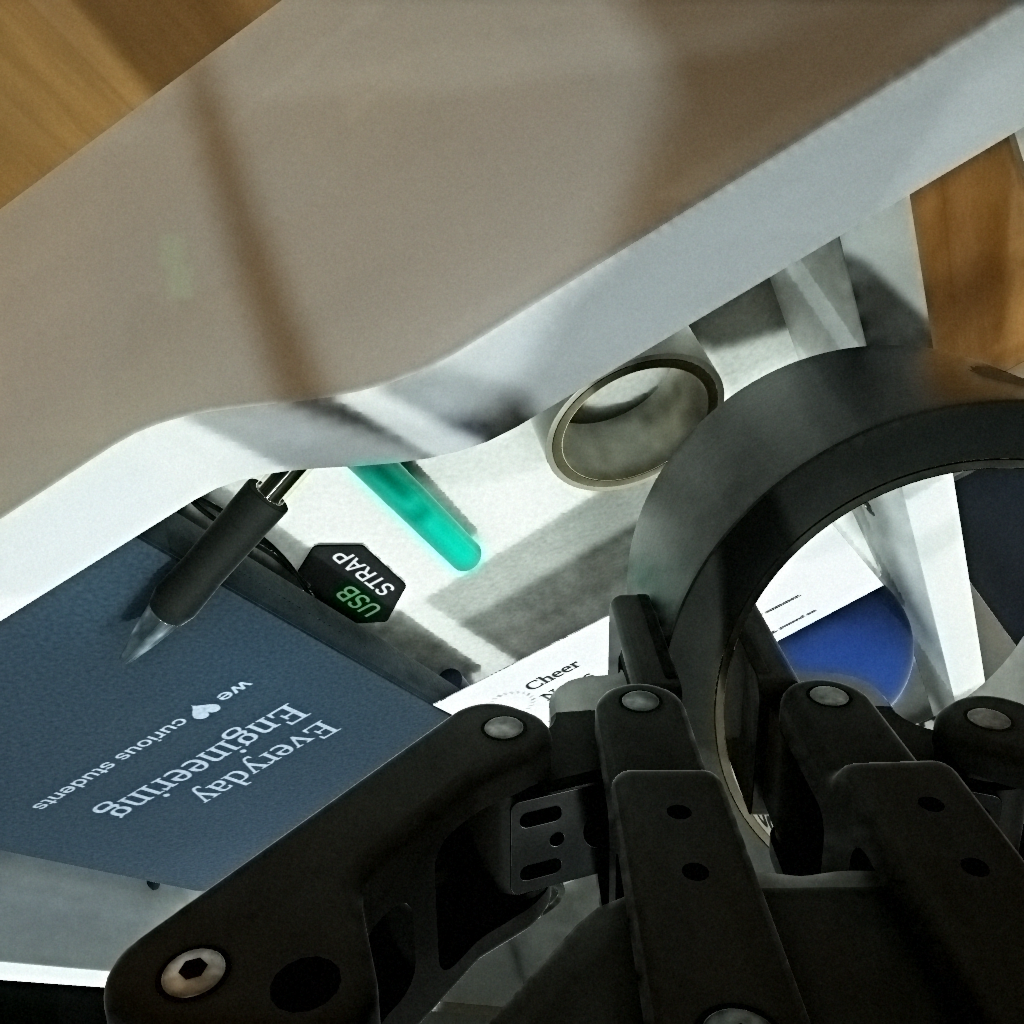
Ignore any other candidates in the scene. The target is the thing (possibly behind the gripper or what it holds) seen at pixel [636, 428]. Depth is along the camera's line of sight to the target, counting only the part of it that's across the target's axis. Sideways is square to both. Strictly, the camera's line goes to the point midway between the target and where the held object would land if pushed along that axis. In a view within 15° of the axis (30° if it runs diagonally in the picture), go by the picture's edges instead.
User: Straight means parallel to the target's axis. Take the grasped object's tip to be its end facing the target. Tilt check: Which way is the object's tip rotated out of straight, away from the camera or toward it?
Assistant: The tip is rotated 36° away from the camera.
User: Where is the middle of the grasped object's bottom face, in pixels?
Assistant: (860, 576)
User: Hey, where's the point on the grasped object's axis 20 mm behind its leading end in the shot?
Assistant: (896, 619)
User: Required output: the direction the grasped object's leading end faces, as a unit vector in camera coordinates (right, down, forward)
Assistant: [0.00, -0.34, 0.94]
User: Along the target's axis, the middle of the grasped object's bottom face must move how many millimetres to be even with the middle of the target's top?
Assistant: 63.0 mm
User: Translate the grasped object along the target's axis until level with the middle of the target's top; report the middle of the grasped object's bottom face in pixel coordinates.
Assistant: (731, 374)
